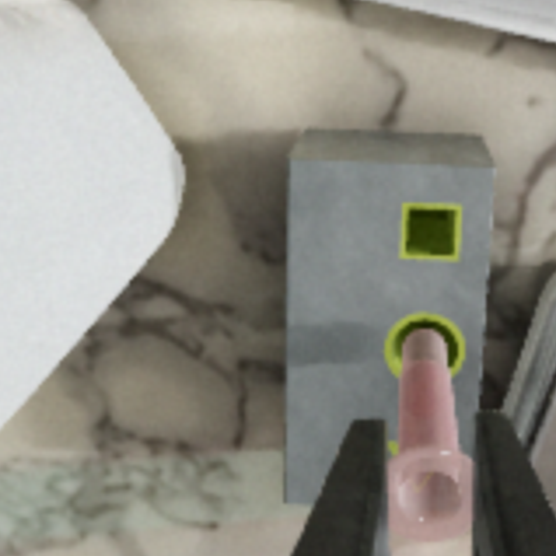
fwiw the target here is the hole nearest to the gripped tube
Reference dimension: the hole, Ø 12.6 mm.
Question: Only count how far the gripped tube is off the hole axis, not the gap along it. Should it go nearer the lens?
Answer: No
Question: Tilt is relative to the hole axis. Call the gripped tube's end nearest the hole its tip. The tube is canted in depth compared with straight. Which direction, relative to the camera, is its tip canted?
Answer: Toward the camera
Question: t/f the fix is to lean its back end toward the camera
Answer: true
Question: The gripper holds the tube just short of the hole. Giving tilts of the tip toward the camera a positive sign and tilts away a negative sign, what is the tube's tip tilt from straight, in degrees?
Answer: +4°
